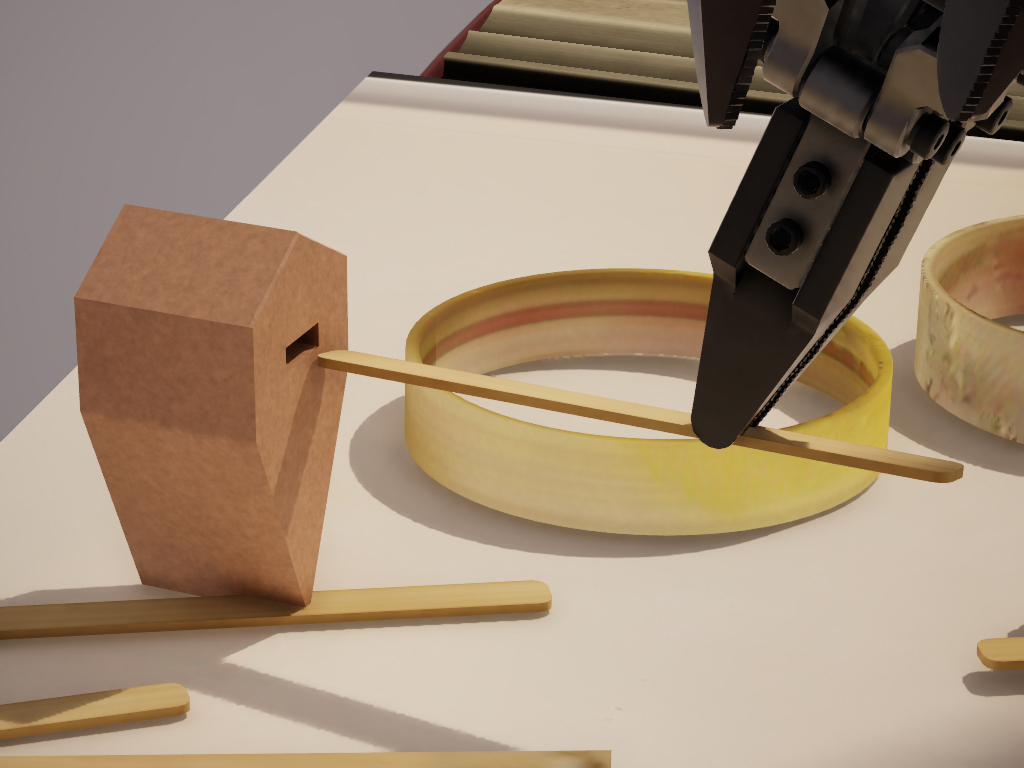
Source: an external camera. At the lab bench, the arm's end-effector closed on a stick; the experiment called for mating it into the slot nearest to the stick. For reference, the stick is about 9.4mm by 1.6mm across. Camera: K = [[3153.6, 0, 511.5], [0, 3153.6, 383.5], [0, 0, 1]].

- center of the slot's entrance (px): [302, 347]
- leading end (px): [326, 357]
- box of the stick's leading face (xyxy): [311, 349, 340, 365]
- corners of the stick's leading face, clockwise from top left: [312, 355], [340, 349], [339, 358], [311, 365]
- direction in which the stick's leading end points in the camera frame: [-0.88, -0.16, 0.46]
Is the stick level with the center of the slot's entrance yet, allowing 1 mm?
yes
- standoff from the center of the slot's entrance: 1 mm
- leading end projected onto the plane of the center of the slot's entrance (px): [321, 356]
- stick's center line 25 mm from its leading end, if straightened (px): [462, 380]
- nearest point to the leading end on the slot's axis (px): [306, 348]
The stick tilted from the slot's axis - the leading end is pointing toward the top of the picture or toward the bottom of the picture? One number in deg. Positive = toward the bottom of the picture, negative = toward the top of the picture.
-1
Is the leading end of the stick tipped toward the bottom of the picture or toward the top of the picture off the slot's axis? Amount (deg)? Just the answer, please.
up, 1°
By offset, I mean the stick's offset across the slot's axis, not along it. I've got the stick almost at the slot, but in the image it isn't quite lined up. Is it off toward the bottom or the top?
bottom
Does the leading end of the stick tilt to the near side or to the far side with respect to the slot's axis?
far side
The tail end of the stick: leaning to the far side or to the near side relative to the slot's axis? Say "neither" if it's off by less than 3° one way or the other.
near side
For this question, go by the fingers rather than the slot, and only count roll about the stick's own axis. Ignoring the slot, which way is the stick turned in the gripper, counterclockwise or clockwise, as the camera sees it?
It's turned clockwise in the gripper.
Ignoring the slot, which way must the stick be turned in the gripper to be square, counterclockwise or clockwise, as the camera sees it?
It must be turned counterclockwise in the gripper.
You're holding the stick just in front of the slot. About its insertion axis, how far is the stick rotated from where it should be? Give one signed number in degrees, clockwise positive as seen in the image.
+13°
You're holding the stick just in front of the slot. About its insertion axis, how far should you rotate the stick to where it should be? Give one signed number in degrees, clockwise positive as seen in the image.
-13°
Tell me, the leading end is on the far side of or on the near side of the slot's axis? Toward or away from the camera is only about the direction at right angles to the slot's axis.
far side
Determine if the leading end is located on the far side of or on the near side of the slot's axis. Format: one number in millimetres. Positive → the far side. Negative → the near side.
8
